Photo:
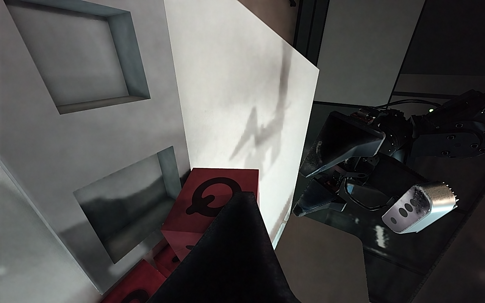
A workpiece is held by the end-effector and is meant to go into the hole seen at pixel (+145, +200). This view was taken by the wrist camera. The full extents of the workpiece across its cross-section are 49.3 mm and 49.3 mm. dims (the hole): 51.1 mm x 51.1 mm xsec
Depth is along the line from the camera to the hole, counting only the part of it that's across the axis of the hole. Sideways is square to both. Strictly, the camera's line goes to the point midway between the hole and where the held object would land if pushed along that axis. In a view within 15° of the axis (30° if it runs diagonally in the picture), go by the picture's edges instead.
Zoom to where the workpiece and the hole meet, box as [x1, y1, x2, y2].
[0, 23, 280, 303]
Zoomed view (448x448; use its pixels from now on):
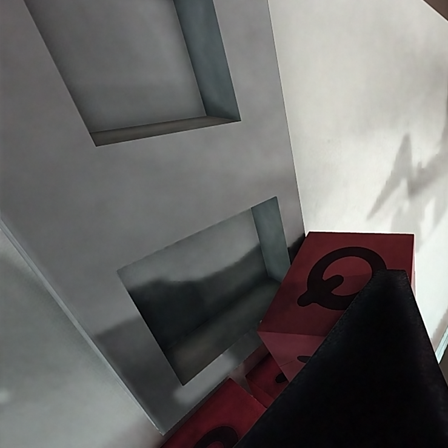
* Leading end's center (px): [302, 308]
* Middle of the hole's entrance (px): [233, 283]
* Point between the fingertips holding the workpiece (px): [391, 303]
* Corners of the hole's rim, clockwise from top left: [114, 269], [276, 195], [296, 290], [182, 386]
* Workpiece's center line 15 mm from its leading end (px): [334, 310]
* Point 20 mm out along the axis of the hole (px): [270, 304]
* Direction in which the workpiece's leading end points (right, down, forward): [-0.99, -0.01, 0.14]
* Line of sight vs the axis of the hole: 43°
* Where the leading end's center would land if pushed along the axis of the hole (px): [285, 299]
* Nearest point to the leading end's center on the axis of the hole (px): [253, 294]
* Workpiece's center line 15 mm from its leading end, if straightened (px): [328, 322]
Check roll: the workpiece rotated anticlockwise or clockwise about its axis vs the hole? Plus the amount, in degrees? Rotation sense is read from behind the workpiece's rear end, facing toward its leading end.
Anticlockwise, 9°
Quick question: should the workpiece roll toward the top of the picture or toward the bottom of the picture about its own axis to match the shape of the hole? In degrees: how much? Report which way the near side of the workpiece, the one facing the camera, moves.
Up, 9°
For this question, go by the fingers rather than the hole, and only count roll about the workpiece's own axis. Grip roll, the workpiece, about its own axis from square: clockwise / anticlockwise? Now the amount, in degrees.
Clockwise, 1°
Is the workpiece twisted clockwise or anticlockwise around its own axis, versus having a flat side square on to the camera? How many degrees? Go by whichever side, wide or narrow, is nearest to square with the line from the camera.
Clockwise, 32°
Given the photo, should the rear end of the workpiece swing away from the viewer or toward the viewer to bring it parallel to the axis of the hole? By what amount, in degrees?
Toward, 8°
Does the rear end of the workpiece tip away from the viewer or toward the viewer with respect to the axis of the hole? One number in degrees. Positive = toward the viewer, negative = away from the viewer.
-8
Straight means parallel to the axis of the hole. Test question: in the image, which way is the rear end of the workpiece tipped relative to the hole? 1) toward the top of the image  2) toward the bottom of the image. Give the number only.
1
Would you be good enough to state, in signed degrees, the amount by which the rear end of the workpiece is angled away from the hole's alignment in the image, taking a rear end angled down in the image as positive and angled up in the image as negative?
-21°
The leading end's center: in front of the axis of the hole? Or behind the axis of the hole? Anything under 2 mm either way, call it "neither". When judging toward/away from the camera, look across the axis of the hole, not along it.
Behind
